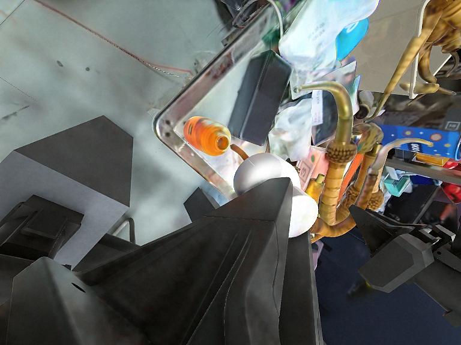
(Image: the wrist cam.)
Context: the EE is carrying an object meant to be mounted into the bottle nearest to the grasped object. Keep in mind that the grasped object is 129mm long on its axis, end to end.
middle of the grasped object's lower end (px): (233, 146)
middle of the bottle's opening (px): (223, 143)
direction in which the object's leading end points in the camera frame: [-0.20, -0.36, 0.91]
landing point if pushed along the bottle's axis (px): (229, 144)
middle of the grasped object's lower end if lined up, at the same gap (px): (226, 144)
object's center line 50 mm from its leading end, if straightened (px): (259, 158)
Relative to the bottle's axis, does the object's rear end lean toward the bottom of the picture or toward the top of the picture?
down
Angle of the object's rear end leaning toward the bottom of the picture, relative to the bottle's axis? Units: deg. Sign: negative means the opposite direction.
7
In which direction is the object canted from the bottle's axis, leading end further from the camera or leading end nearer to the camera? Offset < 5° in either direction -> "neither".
further
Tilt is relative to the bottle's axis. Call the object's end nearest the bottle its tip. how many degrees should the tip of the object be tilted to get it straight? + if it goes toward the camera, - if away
+14°
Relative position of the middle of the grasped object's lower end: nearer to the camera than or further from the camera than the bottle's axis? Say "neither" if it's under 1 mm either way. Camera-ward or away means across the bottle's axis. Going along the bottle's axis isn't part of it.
further
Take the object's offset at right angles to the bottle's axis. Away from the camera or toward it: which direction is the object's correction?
Toward the camera.
